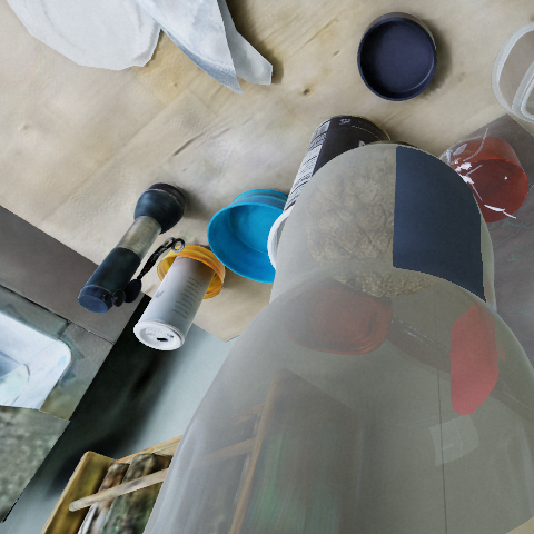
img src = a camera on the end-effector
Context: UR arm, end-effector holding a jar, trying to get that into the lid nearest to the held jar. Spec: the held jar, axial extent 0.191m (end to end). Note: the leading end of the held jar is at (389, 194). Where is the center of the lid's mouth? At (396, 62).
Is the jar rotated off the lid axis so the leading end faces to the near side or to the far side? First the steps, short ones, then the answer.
If it were straight, the jar would be seen about 35° from end-on
It's seen about 25° from end-on
Its tail end leans 35 - 25 = 10° to the near side, so its leading end points to the far side
So: far side
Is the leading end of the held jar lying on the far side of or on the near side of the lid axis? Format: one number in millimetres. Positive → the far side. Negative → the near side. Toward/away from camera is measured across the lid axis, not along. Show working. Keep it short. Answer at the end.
Leading end at (389, 194), lid at (396, 62)
Gap along the axis ≈ 179.1 mm
Pushed straight in, it lands at (397, 68)
Its miss has a component of 6.2 px to the far side
Scale that way ≈ 1.29 px/mm
Offset = 6.2 / 1.29 = 4.8 mm
So: 4.8
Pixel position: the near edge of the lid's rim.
(399, 20)
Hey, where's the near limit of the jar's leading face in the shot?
(393, 140)
